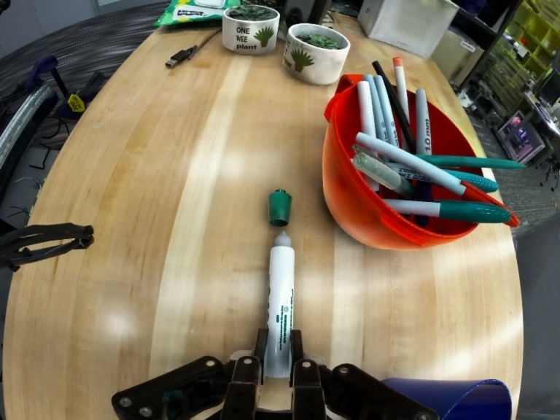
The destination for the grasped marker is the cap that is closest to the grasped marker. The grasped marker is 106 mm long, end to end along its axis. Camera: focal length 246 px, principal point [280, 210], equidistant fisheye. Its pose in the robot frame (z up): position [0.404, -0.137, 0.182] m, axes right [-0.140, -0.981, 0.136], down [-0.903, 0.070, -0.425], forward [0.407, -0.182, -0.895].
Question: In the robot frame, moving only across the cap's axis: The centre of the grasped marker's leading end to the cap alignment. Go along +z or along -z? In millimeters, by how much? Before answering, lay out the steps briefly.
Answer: Move right ≈ -3.5 mm, along [-0.18, -0.98, 0.12]
Move to the far side ≈ 0.1 mm, along [-0.02, -0.12, -0.99]
z: -3.5 × 0.12 + 0.1 × -0.99 = -0.5 mm
Answer: 0.5 mm -z
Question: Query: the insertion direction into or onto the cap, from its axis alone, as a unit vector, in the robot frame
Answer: [0.98, -0.18, 0.00]
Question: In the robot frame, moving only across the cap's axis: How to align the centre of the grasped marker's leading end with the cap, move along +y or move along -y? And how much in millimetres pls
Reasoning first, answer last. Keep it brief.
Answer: Move right ≈ -3.5 mm, along [-0.18, -0.98, 0.12]
Move to the far side ≈ 0.1 mm, along [-0.02, -0.12, -0.99]
y: -3.5 × -0.98 + 0.1 × -0.12 = 3.4 mm
Answer: 3.4 mm +y
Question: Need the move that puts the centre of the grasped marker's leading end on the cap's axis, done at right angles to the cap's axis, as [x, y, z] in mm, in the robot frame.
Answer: [0.6, 3.4, -0.6]
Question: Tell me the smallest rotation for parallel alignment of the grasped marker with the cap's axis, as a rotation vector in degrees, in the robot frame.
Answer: [0, -1, 0]
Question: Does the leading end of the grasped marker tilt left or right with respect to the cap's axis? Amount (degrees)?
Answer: 0°
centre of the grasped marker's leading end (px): [283, 230]
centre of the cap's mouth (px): [278, 223]
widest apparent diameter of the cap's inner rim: 18 px
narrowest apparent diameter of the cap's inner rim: 7 px
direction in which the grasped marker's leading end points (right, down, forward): [0.04, -0.90, 0.44]
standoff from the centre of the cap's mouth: 5.7 mm
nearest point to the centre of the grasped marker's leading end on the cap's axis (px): [278, 230]
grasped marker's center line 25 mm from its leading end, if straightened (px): [282, 262]
